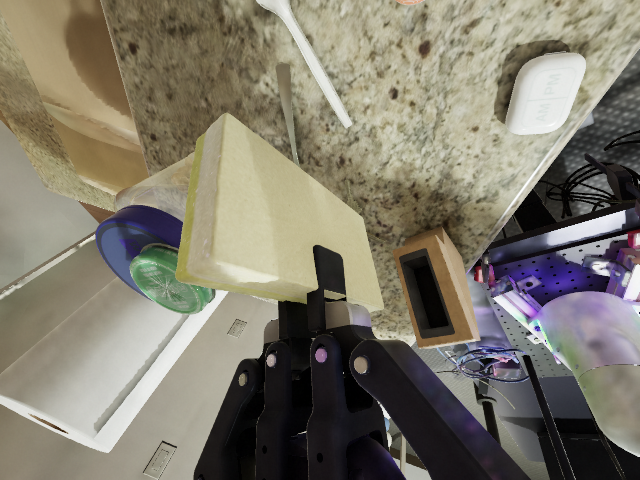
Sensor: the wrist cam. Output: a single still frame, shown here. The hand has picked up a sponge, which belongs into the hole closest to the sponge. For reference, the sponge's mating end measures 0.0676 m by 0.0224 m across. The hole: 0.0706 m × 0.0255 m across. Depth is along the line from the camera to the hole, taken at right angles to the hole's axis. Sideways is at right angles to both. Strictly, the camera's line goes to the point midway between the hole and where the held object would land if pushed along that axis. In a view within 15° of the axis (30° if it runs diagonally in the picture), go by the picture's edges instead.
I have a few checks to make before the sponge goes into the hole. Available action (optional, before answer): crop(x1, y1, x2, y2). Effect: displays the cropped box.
crop(110, 70, 490, 450)
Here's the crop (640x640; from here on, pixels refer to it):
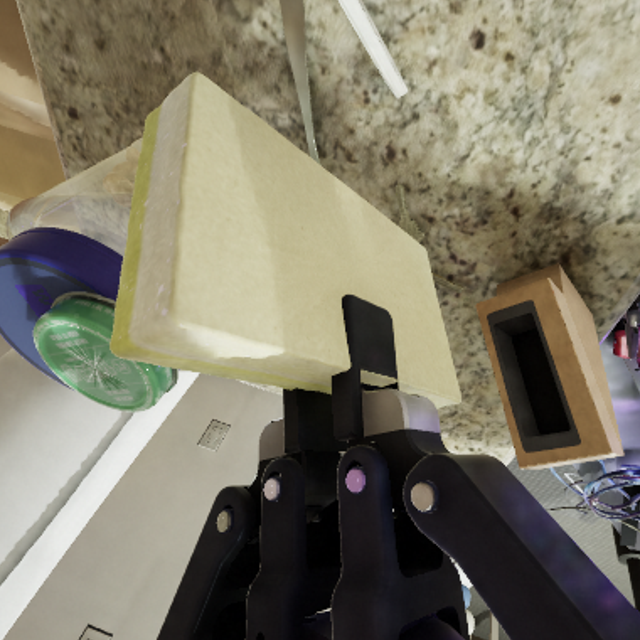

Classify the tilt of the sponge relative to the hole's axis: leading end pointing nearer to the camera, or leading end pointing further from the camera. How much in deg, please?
nearer, 1 degree

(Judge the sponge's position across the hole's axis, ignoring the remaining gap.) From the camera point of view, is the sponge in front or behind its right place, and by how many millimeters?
Behind, 6.8 mm
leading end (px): [420, 327]
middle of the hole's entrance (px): [528, 373]
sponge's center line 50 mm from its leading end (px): [343, 289]
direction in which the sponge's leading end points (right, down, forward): [0.60, 0.32, 0.73]
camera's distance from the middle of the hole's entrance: 28.6 cm
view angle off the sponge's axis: 33 degrees

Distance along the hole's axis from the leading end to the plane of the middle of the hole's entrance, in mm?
Hard to tell at this size: about 110 to 140 mm. A closer look would help.
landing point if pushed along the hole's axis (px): [514, 373]
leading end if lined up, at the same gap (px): [438, 325]
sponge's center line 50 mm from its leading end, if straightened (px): [344, 290]
